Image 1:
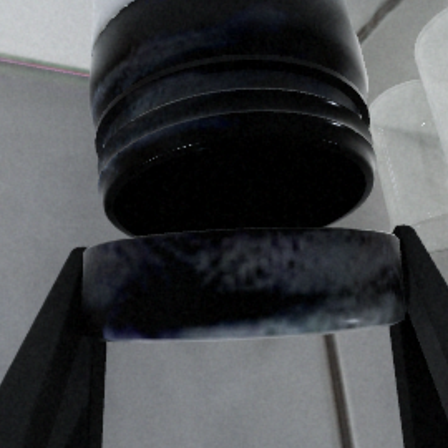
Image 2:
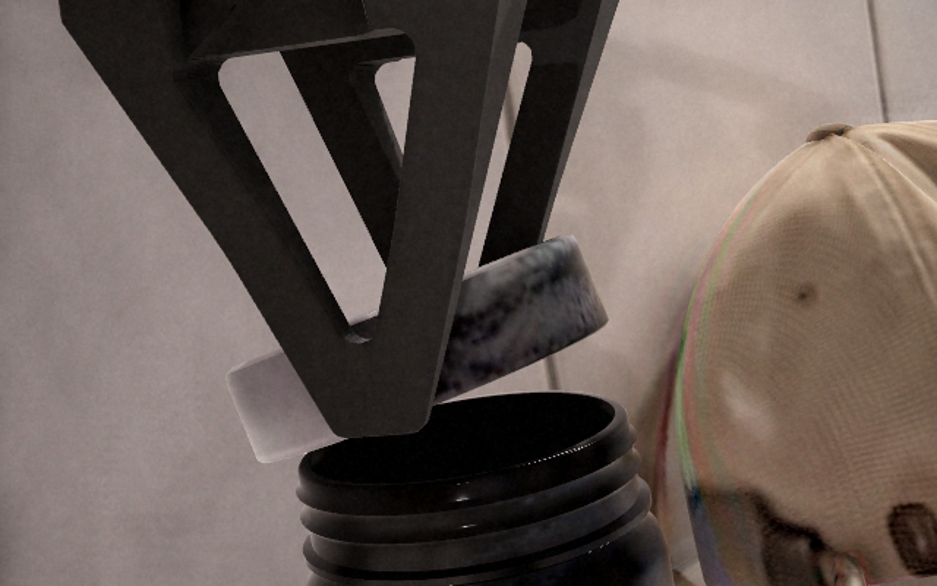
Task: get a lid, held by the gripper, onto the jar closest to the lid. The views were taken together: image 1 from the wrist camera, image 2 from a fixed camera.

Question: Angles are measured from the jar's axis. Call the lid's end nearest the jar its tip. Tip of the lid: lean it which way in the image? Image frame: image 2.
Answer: Left
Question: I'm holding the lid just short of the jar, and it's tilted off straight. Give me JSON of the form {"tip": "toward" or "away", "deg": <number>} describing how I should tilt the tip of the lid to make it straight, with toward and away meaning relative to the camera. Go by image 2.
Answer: {"tip": "away", "deg": 8.3}
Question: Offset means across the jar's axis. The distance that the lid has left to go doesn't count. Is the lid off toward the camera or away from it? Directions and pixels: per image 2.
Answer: away
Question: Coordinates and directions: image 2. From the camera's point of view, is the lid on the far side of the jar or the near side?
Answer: The far side
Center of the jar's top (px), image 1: [242, 206]
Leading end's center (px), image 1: [244, 247]
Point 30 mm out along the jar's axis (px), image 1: [258, 350]
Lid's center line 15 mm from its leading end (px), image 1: [246, 319]
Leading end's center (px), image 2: [434, 391]
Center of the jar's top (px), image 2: [461, 434]
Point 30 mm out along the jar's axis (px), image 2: [431, 263]
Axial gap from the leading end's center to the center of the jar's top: 8.0 mm
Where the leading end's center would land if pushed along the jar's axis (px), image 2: [442, 435]
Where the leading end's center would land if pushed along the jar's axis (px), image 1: [240, 213]
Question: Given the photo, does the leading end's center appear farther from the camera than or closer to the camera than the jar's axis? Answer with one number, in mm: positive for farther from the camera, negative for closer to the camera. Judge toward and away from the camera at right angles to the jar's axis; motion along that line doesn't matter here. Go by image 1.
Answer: +3.7
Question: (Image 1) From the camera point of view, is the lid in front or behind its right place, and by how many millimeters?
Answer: Behind, 3.7 mm
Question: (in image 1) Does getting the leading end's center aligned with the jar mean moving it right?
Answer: Yes
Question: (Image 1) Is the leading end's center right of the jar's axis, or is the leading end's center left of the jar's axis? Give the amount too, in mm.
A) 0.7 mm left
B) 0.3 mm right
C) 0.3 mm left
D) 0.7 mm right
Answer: A
